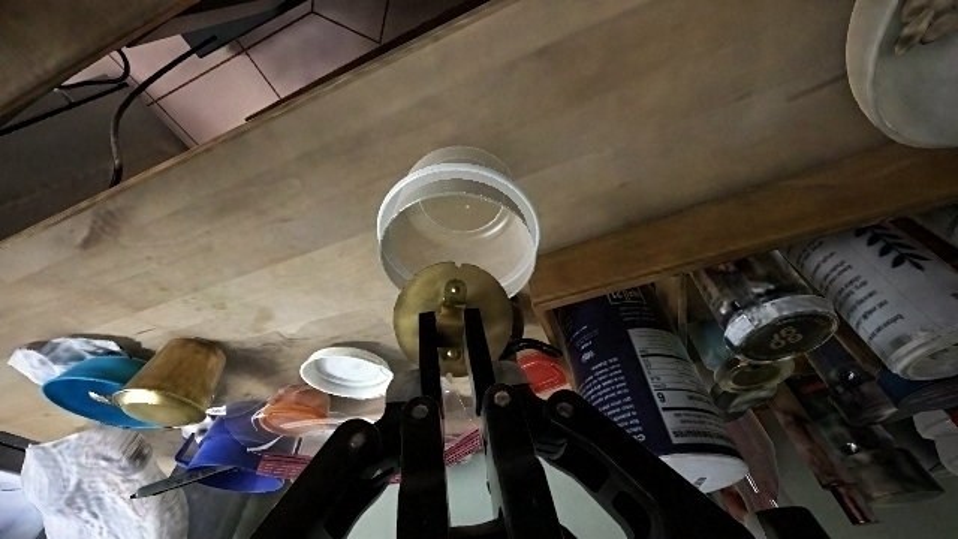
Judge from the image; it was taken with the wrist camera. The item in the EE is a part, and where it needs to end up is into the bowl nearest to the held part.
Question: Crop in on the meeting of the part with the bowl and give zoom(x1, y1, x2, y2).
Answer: zoom(270, 130, 620, 480)
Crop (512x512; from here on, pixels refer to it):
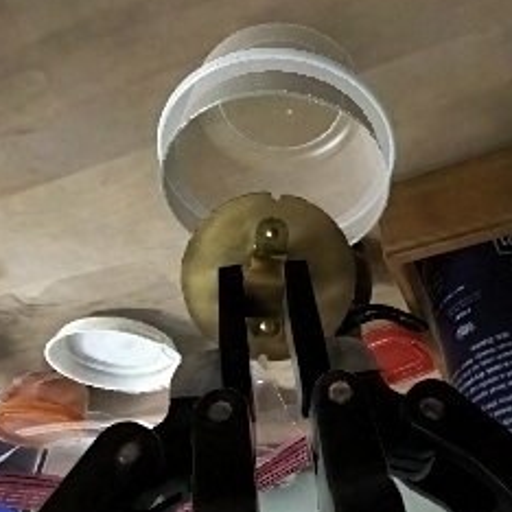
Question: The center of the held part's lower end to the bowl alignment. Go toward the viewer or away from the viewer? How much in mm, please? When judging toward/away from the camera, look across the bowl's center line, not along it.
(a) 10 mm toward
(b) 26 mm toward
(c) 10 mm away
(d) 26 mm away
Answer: a
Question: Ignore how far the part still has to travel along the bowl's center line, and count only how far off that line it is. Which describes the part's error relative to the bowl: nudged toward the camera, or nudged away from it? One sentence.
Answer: It's nudged away from the camera.
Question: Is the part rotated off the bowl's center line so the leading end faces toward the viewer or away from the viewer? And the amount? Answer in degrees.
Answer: Away, 37°
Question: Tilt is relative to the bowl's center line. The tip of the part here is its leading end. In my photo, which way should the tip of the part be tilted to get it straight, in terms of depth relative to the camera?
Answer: Toward the camera
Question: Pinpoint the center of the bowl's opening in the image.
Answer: [275, 192]
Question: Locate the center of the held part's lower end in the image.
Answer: [268, 277]
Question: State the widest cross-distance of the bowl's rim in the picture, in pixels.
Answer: 224 px
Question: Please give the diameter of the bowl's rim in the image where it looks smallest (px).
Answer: 168 px
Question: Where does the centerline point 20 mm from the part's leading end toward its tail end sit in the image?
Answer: [266, 294]
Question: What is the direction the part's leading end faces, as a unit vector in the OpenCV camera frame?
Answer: [-0.04, -0.11, 0.99]
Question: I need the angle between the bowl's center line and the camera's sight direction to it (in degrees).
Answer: 42°
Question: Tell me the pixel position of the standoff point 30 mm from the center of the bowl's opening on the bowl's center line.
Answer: [272, 252]
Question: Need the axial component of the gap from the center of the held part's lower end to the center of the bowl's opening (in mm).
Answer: 32 mm
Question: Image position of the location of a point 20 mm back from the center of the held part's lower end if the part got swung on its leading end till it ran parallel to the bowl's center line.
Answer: [265, 327]
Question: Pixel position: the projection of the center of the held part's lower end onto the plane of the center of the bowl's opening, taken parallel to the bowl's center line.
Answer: [273, 211]
